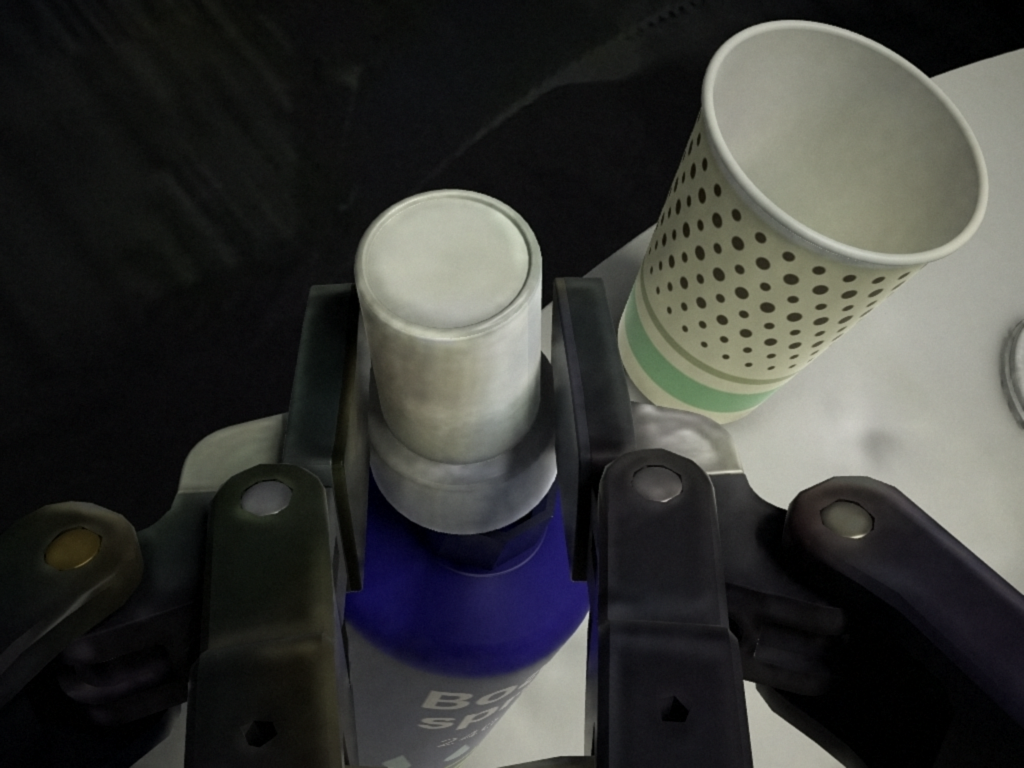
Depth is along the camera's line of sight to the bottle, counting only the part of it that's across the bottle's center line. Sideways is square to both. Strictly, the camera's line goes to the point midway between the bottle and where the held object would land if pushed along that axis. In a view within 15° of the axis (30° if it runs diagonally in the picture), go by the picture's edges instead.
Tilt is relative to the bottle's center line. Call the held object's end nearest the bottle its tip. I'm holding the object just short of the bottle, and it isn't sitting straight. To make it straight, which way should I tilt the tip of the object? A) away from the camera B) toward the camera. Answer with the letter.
B

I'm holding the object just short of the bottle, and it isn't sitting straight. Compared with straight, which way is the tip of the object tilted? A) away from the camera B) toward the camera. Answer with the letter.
A

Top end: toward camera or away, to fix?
away

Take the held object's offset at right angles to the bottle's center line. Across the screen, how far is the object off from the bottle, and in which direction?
5.2 mm to the left

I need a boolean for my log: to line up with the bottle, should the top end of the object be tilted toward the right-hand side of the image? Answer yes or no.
yes

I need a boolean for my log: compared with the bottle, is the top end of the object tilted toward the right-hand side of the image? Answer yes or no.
no

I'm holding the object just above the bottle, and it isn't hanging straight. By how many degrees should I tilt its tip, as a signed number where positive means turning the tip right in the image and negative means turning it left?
-12°
